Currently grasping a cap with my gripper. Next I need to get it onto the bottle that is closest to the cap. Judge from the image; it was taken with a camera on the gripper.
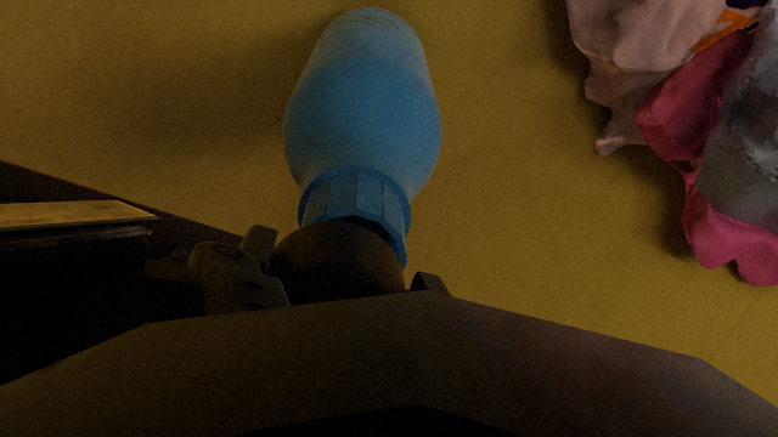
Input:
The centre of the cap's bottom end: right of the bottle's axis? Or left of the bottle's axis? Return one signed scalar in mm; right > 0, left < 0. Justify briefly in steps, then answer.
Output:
Leading end at [333, 286], bottle at [351, 258]
Gap along the axis ≈ 15.4 mm
Pushed straight on, it lands at [337, 256]
Its miss has a component of 14.2 px left
Scale that way ≈ 3.5 px/mm
Offset = 14.2 / 3.5 = 4.1 mm
=> -4.1
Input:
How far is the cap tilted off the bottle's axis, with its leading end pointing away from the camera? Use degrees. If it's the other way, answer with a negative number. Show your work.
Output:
Leading end at [333, 286]
10 mm back along its center line: [331, 304]
If it were straight, that would be at [331, 308]
The difference has a component of 3.6 px closer to the camera
At about 3.28 px/mm, that's 3.6 / 3.28 = 1.1 mm
Its back end leans asin(1.1 / 10) = 6° that way, so its leading end points farther from the camera
=> 6
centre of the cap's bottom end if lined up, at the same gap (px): [349, 288]
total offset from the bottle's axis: 4.1 mm
